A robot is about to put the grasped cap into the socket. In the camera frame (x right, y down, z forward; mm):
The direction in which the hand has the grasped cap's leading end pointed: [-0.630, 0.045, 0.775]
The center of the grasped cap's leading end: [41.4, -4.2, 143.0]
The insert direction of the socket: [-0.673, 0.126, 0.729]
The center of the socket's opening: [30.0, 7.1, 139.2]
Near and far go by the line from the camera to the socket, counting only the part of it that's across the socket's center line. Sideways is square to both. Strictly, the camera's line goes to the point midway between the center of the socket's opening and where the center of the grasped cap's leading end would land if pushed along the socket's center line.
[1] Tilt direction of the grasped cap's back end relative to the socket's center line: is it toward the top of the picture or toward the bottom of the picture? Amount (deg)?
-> Down, 4°
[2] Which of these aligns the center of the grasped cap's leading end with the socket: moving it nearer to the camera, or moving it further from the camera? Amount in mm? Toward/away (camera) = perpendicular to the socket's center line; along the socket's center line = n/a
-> Nearer, 12 mm
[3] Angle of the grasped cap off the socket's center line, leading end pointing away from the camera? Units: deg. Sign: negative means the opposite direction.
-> 4
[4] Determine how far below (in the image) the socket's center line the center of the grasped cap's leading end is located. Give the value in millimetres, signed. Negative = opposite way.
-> -10
